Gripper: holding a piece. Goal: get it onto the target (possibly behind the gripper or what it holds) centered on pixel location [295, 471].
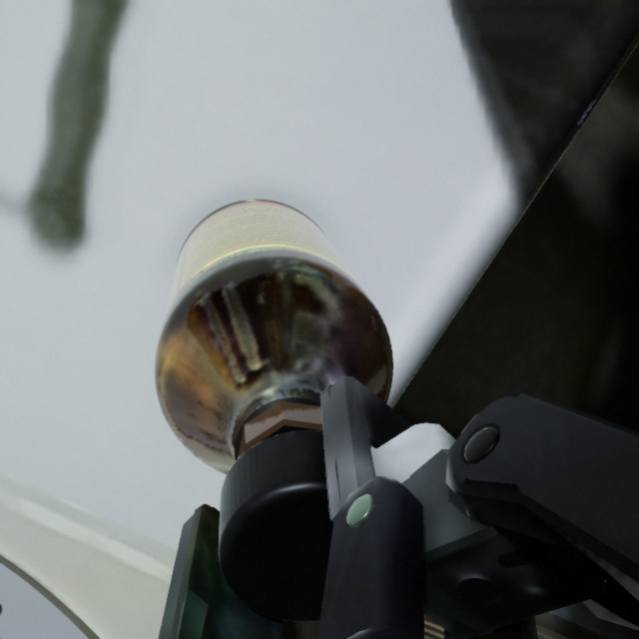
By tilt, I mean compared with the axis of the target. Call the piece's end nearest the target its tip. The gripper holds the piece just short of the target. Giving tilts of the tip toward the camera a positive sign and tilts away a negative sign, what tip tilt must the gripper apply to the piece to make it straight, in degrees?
-7°

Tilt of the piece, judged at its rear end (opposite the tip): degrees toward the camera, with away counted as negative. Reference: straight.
-7°

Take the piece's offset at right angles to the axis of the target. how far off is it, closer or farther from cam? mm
closer, 8 mm

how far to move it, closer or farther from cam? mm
farther, 8 mm

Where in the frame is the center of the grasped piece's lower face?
(304, 500)

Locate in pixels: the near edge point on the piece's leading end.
(290, 430)

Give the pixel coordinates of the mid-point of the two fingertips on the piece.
(301, 478)

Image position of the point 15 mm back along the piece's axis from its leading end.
(309, 557)

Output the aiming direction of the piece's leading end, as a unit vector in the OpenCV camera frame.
[-0.07, -0.42, 0.90]

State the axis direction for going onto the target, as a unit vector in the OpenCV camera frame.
[-0.13, -0.29, 0.95]

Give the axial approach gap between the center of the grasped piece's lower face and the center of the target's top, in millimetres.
25 mm

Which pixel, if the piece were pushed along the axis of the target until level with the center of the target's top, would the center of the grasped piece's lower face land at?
(292, 439)
